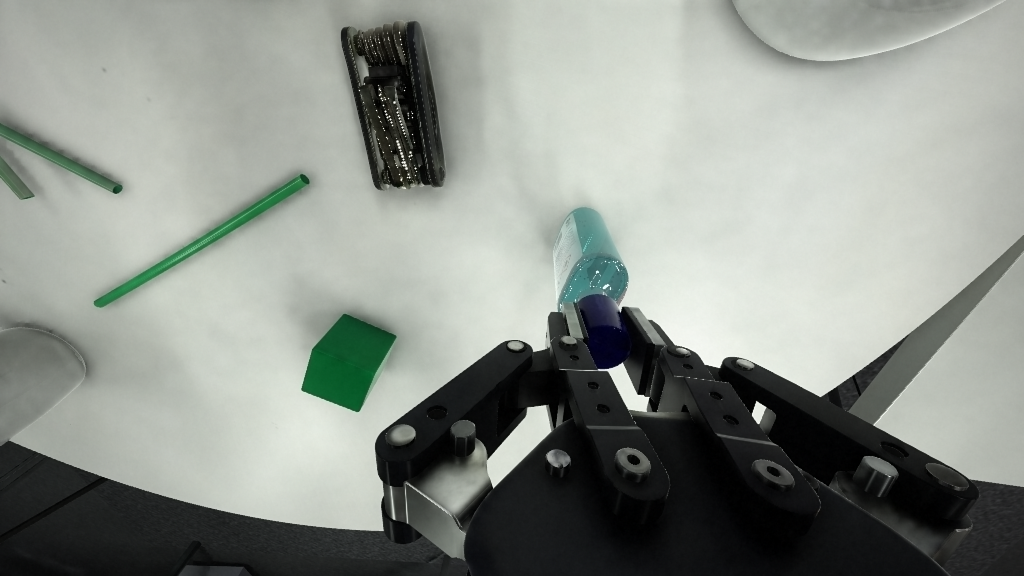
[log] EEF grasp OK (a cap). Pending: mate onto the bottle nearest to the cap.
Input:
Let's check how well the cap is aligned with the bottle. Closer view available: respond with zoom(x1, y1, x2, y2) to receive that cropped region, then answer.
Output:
zoom(520, 270, 630, 380)
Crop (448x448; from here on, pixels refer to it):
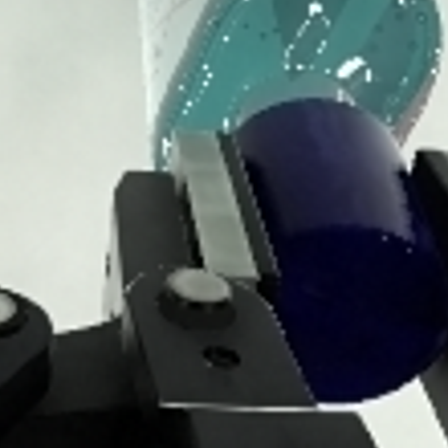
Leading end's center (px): [307, 177]
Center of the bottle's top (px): [295, 126]
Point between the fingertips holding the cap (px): [304, 220]
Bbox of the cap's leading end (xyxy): [212, 96, 404, 254]
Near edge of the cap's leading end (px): [289, 98]
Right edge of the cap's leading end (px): [403, 158]
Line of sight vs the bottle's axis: 32°
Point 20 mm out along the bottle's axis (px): [316, 215]
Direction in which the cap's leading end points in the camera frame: [0.08, -0.49, 0.87]
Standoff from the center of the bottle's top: 15 mm
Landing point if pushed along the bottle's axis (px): [292, 112]
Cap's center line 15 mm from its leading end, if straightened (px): [325, 252]
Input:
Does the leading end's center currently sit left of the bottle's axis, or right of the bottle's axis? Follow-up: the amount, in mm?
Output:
0 mm
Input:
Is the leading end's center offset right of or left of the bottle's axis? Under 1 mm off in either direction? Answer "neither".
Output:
neither
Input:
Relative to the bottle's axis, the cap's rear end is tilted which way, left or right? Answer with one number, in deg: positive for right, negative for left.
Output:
0
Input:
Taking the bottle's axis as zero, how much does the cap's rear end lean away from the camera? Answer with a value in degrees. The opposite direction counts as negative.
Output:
0
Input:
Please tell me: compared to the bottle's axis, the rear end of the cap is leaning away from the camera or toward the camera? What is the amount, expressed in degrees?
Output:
0°
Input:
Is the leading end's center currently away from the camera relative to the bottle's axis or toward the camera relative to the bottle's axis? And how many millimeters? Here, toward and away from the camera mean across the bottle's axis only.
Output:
2 mm toward
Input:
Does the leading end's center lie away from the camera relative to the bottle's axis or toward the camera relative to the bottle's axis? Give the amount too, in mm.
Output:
2 mm toward
